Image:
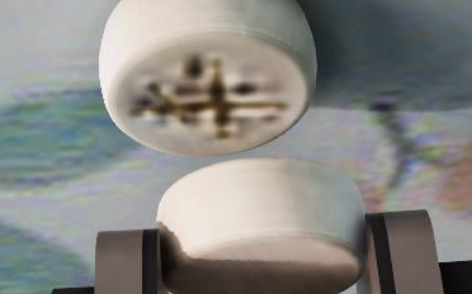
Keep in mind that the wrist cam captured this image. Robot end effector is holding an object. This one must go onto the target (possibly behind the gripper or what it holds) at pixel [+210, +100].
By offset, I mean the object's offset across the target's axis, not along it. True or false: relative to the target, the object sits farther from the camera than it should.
True
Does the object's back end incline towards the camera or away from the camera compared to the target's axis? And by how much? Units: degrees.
Away, 7 deg
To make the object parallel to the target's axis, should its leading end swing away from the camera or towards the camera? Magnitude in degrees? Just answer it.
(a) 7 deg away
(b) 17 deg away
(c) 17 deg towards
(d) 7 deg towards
a
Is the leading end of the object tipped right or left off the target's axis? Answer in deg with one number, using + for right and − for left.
1
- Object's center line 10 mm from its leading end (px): [265, 277]
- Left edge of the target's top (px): [104, 110]
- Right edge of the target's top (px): [317, 91]
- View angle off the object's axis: 65 deg
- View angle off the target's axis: 53 deg
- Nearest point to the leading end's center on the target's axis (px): [213, 139]
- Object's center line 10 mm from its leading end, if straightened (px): [266, 273]
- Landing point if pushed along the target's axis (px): [255, 161]
